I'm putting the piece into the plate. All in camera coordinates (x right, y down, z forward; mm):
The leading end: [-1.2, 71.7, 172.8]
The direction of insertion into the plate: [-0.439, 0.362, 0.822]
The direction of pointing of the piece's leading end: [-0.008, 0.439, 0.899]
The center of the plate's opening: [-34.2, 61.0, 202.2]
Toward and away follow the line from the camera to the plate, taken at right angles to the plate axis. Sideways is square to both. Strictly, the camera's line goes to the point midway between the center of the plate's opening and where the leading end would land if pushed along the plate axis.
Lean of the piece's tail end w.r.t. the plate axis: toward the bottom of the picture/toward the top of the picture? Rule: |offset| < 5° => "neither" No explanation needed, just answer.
up
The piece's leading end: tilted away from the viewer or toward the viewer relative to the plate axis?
away
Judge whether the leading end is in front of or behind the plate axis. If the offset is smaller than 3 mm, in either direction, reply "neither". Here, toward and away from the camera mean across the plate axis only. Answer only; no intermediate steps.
behind
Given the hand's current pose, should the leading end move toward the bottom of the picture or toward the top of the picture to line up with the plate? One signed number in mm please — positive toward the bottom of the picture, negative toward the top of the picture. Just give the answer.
-25
